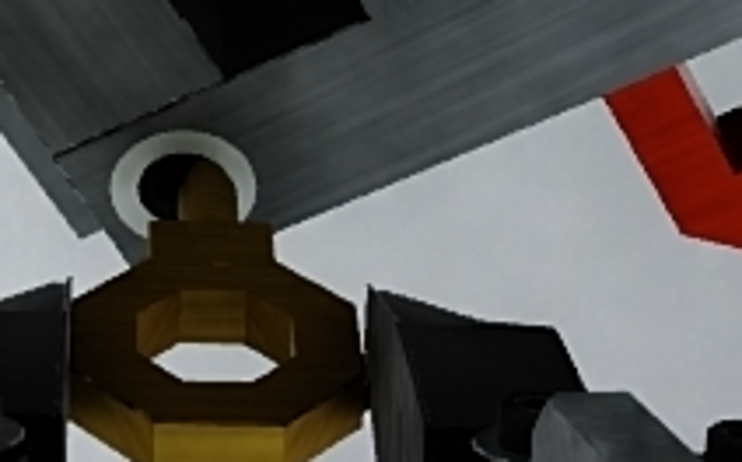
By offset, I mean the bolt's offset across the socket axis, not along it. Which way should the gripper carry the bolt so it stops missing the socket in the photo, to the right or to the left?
It should carry it to the left.
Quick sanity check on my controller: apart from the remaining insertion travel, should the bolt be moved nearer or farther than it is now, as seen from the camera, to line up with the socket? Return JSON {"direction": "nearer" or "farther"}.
{"direction": "farther"}
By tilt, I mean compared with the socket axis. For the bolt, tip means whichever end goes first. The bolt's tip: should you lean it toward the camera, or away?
toward
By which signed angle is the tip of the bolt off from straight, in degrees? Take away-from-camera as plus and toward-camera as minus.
+7°
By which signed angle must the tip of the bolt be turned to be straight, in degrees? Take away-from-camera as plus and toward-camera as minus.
-7°
